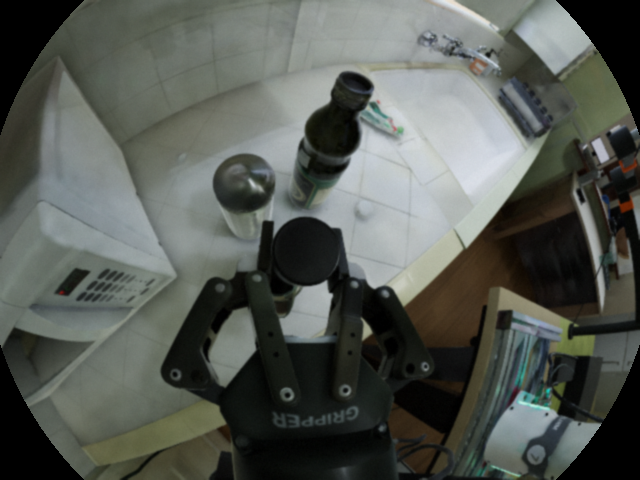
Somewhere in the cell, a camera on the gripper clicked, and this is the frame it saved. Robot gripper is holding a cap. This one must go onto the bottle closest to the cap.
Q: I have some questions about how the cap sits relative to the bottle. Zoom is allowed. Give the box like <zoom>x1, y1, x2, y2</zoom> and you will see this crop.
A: <zoom>240, 190, 380, 330</zoom>
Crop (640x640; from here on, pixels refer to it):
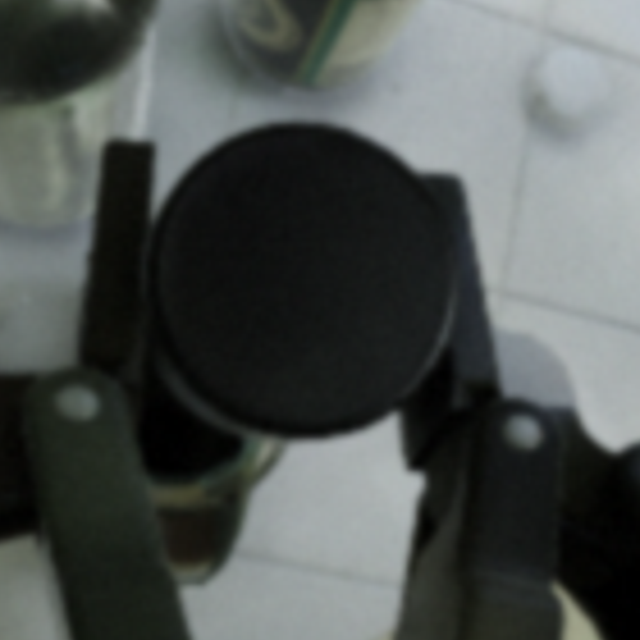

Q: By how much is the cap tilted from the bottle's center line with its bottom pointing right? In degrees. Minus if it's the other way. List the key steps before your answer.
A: Bottom at [285, 292]
10 mm back along its center line: [300, 282]
If it were straight, that would be at [297, 277]
The difference has a component of 3.2 px right
At about 7.85 px/mm, that's 3.2 / 7.85 = 0.4 mm
Its top leans asin(0.4 / 10) = 2° that way, so its bottom points left
So: -2

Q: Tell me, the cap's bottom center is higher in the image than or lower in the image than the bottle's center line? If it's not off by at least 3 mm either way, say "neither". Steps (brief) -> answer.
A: Bottom at [285, 292], bottle at [178, 380]
Gap along the axis ≈ 29.5 mm
Pushed straight on, it lands at [258, 325]
Its miss has a component of 58.1 px up in the image
Scale that way ≈ 6.18 px/mm
Offset = 58.1 / 6.18 = 9.4 mm
So: higher
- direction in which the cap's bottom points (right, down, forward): [-0.26, 0.18, 0.95]
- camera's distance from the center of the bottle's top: 17.0 cm
